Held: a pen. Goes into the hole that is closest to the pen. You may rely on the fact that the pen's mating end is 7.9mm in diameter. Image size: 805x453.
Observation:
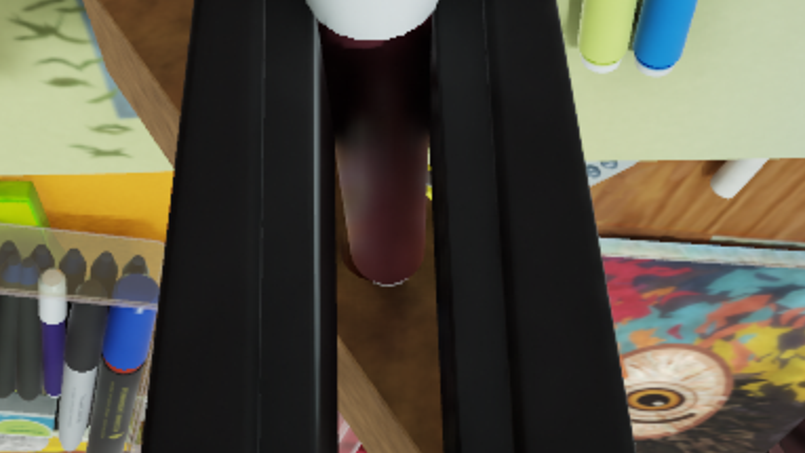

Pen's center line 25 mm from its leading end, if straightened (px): (381, 126)

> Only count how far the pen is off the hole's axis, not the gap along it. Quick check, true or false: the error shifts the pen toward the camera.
True
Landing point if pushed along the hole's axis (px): (389, 271)
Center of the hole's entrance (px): (380, 246)
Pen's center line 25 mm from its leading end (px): (384, 183)
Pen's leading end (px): (388, 261)

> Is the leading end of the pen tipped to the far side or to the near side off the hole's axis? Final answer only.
Far side

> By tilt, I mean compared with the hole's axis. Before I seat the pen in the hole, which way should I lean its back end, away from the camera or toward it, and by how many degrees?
Away from the camera, by 14 degrees.
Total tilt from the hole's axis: 14°
